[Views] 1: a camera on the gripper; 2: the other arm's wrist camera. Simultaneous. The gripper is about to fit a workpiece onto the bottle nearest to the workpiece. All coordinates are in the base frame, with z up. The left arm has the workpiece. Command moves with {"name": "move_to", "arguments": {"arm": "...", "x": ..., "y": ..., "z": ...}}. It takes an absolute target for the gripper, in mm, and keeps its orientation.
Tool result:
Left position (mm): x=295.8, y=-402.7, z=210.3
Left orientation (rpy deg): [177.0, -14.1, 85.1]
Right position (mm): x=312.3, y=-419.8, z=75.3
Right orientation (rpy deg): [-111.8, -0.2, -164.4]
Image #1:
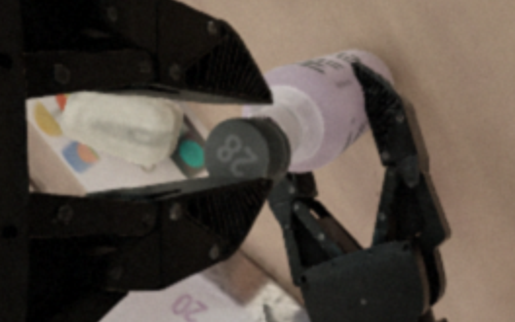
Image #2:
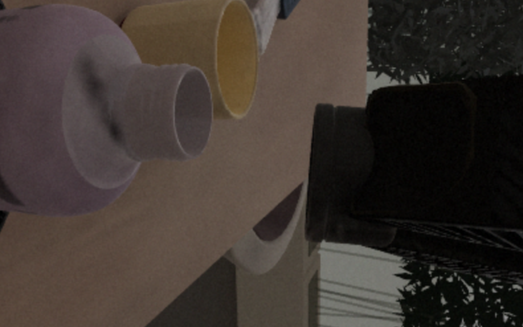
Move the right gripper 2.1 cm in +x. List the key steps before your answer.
Now at x=312.3, y=-419.8, z=75.3
Move by x=21.0, y=0.0, z=0.0
x: 312.3 + 21.0 = 333.3
y: -419.8 + 0.0 = -419.8
z: 75.3 + 0.0 = 75.3
Answer: {"name": "move_to", "arguments": {"arm": "right", "x": 333.3, "y": -419.8, "z": 75.3}}
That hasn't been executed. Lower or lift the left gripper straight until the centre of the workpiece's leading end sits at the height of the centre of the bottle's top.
{"name": "move_to", "arguments": {"arm": "left", "x": 295.8, "y": -402.7, "z": 179.4}}
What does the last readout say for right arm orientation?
[-111.8, -0.2, -164.4]
